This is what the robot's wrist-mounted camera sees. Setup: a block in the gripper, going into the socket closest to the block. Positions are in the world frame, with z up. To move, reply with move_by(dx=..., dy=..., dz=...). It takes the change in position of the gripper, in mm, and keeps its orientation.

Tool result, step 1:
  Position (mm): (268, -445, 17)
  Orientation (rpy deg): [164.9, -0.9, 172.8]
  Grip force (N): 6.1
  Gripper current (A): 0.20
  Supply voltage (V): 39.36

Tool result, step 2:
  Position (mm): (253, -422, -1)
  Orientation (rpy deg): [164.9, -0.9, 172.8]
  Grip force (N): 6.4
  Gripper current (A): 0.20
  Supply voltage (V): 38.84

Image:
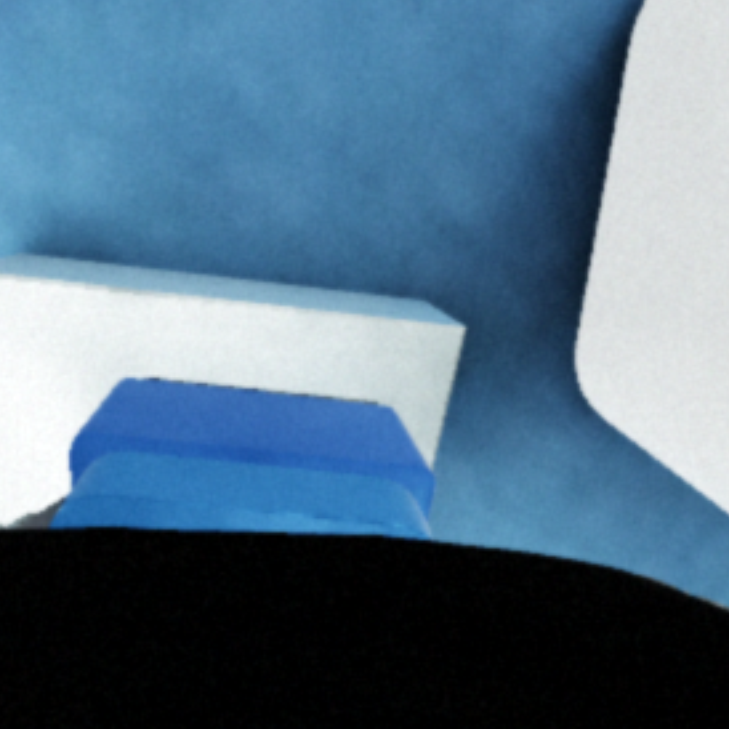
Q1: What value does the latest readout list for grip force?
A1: 6.4 N

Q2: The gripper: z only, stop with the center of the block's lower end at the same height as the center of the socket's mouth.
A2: move_by(dx=0, dy=0, dz=-15)

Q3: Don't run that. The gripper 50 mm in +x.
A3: move_by(dx=50, dy=0, dz=0)

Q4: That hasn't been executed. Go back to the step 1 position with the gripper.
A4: move_by(dx=15, dy=-23, dz=18)
